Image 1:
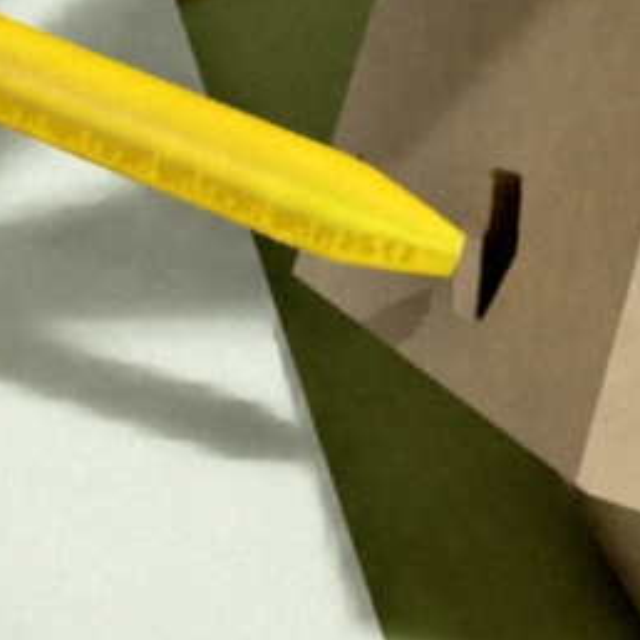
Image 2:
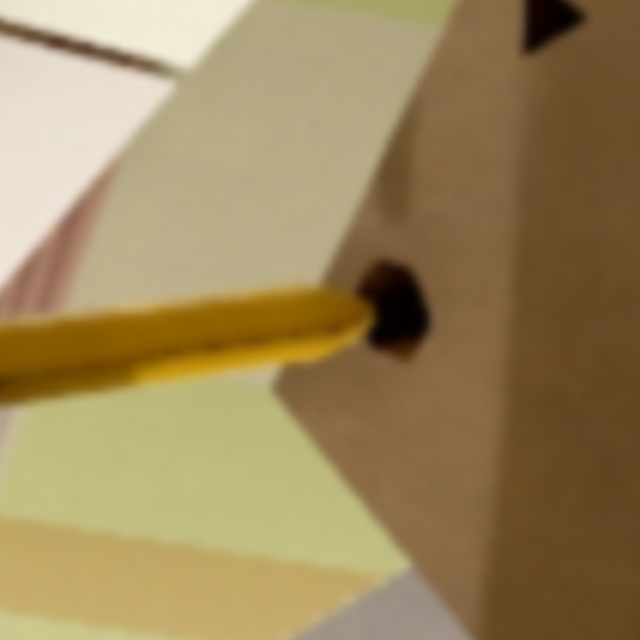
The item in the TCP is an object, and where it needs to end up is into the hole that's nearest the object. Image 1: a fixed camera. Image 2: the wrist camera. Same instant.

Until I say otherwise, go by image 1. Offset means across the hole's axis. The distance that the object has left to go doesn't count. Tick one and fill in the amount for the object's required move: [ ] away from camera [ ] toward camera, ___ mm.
Away from camera, 1.4 mm

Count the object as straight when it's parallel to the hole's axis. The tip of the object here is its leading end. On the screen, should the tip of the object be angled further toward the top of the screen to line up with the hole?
Yes

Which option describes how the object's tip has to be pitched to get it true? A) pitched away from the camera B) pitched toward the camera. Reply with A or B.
A

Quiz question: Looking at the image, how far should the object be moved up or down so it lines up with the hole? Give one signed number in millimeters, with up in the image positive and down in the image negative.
+1.4 mm

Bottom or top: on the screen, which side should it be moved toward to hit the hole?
top
